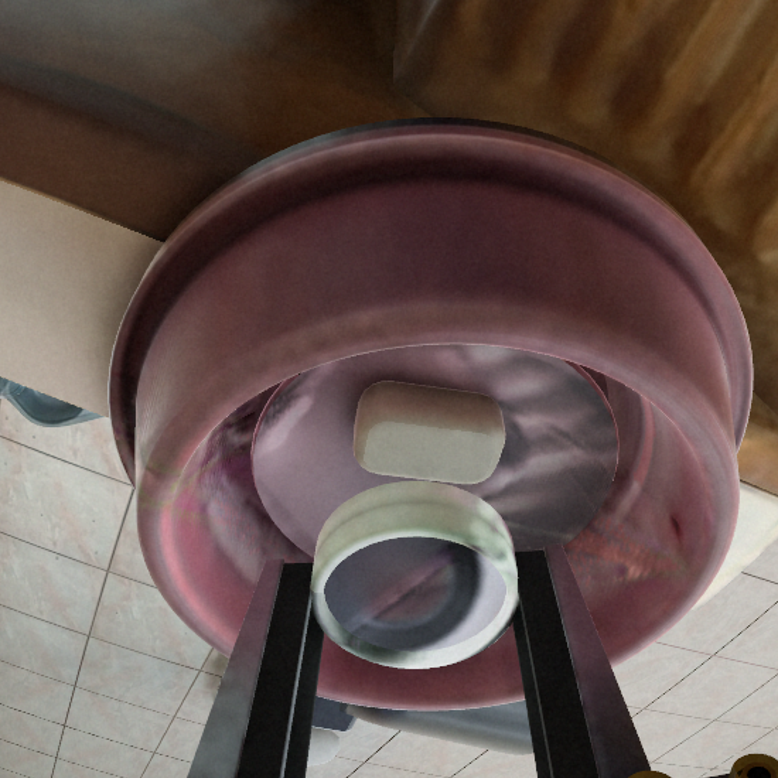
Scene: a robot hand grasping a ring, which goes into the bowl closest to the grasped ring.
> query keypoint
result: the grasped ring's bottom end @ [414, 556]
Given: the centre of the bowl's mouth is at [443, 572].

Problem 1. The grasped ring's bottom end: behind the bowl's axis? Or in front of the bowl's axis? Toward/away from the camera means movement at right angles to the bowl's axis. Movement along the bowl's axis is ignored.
In front

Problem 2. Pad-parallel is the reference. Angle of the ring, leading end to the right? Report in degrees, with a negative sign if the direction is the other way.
0.5

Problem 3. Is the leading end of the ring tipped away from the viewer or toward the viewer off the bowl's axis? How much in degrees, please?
Away, 7.3°

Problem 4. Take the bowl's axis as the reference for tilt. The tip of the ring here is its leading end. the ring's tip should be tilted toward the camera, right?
yes
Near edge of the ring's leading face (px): [410, 478]
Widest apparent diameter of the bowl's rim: 543 px
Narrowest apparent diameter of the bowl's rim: 359 px
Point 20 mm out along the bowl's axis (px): [446, 633]
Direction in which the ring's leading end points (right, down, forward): [0.00, -0.51, 0.86]
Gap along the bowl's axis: 9.8 mm
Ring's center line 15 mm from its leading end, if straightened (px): [416, 606]
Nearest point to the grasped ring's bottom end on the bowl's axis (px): [444, 601]
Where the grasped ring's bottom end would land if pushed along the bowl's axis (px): [414, 527]
